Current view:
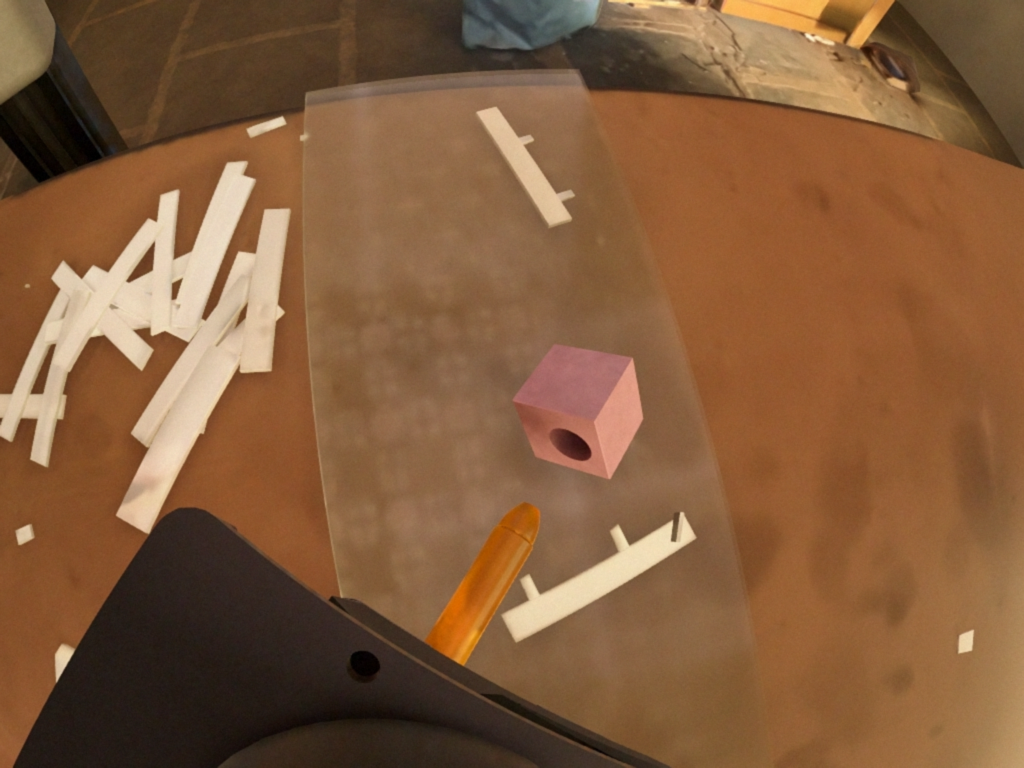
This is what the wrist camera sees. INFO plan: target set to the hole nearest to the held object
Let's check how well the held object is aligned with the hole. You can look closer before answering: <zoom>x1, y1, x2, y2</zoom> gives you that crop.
<zoom>410, 370, 680, 640</zoom>
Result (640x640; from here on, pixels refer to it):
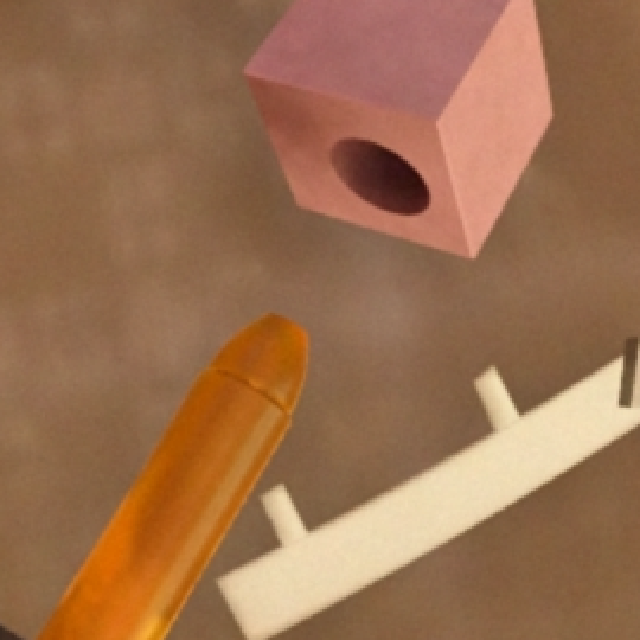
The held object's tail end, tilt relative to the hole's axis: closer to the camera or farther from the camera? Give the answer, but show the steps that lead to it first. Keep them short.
If it were straight, the held object would be seen about 68° from end-on
It's seen about 74° from end-on
Its tail end leans 74 - 68 = 6° farther from the camera, so its leading end points closer to the camera
So: Farther
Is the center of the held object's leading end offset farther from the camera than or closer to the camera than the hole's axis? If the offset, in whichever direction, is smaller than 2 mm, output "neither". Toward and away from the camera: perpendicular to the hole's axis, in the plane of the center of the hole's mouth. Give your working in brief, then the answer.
Leading end at (287, 325), hole at (379, 177)
Gap along the axis ≈ 27.1 mm
Pushed straight in, it lands at (381, 178)
Its miss has a component of 0.7 px closer to the camera
Scale that way ≈ 3.41 px/mm
Offset = 0.7 / 3.41 = 0.2 mm
So: neither
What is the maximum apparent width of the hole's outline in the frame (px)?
113 px
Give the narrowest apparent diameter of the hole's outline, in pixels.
56 px
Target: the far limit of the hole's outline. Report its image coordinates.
(364, 200)
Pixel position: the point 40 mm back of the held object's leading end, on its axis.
(135, 582)
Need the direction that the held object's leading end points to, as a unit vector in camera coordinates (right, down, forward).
[0.49, -0.75, 0.45]
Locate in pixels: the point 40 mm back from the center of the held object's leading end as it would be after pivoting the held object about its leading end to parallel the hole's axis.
(121, 570)
